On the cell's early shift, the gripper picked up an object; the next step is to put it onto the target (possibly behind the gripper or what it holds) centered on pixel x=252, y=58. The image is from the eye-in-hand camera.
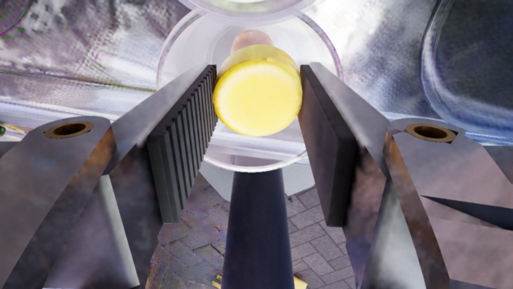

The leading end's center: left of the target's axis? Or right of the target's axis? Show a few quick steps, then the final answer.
Leading end at (258, 83), target at (252, 58)
Gap along the axis ≈ 45.0 mm
Pushed straight on, it lands at (258, 49)
Its miss has a component of 5.5 px right
Scale that way ≈ 1.93 px/mm
Offset = 5.5 / 1.93 = 2.8 mm
So: right
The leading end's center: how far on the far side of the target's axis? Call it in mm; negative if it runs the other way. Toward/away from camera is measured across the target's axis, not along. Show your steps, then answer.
Leading end at (258, 83), target at (252, 58)
Gap along the axis ≈ 45.0 mm
Pushed straight on, it lands at (258, 49)
Its miss has a component of 8.9 px towards the camera
Scale that way ≈ 1.94 px/mm
Offset = 8.9 / 1.94 = 4.6 mm
So: -4.6
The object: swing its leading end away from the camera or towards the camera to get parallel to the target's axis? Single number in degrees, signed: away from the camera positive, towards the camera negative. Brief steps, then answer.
If it were straight, the object would be seen about 22° from end-on
It's seen about 29° from end-on
Its tail end leans 29 - 22 = 7° away from the camera, so its leading end points towards the camera
So: 7
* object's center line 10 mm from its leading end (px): (258, 97)
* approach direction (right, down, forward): [0.01, -0.56, 0.83]
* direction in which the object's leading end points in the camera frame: [0.01, -0.66, 0.75]
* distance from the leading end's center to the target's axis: 5.4 mm
